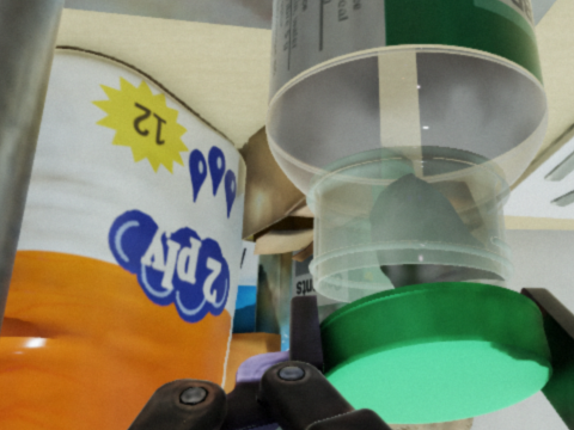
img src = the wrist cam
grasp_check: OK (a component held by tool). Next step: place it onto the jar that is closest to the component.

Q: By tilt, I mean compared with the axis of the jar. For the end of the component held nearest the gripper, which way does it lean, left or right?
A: right
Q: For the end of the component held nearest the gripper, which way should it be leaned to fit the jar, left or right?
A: left
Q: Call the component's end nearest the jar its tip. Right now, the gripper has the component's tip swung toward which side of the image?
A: Left
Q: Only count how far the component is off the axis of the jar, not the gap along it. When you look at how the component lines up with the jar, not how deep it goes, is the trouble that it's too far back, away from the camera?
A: Yes
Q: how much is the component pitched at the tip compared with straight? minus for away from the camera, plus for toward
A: -15.2°
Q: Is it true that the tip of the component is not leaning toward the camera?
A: Yes
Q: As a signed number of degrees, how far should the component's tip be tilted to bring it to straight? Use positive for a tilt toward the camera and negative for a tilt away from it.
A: +15.2°
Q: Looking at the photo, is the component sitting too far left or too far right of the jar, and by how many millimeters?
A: Too far right, 3.4 mm
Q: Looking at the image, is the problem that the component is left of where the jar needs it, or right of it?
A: It's right of it.
